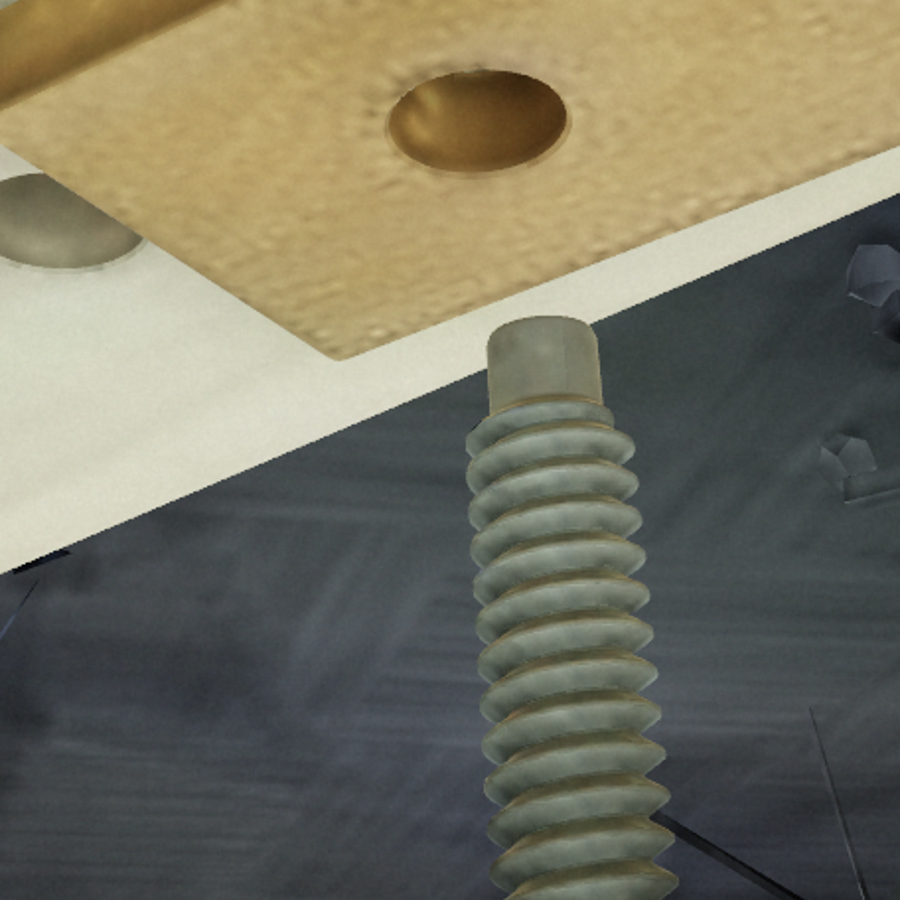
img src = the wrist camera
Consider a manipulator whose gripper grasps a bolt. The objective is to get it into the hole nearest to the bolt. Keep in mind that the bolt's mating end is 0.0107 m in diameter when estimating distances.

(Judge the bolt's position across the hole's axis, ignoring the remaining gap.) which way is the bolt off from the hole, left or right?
right
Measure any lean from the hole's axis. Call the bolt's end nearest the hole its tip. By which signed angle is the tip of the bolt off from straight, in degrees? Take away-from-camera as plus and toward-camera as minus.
-6°
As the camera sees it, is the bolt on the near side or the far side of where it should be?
the far side
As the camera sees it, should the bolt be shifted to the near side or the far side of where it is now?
the near side
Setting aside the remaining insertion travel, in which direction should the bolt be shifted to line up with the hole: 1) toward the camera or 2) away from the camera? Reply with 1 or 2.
1
